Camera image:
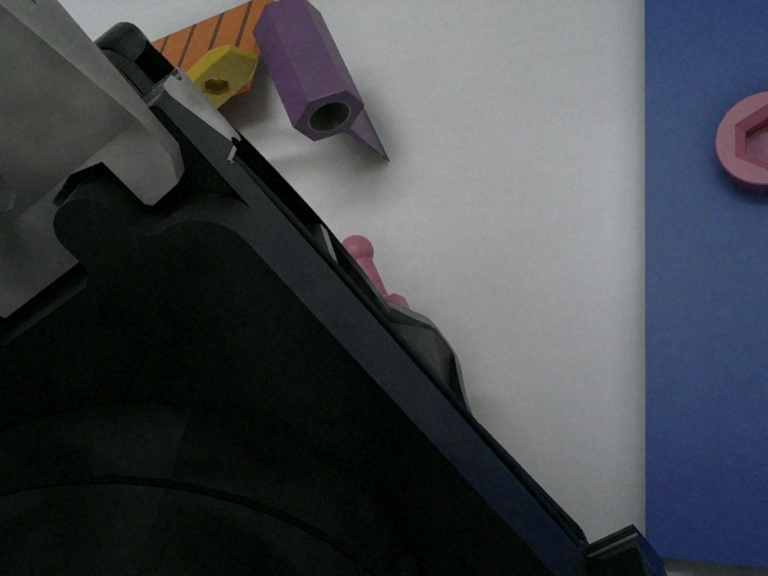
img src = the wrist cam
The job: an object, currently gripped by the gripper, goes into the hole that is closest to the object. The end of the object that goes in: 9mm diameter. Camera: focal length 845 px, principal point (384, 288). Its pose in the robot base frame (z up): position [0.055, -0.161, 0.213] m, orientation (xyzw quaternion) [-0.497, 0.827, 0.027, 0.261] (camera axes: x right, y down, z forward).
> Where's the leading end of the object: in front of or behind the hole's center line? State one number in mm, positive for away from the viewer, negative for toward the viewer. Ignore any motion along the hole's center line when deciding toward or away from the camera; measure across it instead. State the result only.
+4.6
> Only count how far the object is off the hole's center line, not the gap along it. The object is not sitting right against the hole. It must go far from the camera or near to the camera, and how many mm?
Near to the camera, by 4.6 mm.
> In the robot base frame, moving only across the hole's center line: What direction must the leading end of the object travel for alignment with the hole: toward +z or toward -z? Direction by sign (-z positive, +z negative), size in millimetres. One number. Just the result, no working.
-1.8
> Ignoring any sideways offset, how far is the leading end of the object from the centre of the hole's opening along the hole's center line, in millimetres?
33.3 mm
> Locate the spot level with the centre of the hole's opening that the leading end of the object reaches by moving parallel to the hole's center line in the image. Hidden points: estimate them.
(306, 138)
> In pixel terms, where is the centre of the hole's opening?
(329, 116)
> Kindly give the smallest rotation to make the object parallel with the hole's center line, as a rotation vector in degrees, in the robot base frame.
[0, 1, 0]
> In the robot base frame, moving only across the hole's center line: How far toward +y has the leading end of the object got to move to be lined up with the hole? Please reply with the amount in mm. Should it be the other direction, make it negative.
-9.0
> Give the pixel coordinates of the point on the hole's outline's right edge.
(348, 108)
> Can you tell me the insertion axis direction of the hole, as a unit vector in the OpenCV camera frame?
[-0.37, -0.84, 0.40]
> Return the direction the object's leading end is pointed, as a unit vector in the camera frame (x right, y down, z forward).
[-0.37, -0.84, 0.39]
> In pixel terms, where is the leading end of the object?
(350, 238)
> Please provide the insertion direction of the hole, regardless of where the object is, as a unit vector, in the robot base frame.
[1.00, 0.00, 0.00]
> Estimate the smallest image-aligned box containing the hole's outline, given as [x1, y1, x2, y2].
[309, 102, 349, 131]
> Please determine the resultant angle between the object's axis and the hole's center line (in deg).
1°
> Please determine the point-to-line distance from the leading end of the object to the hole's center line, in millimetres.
9.2 mm
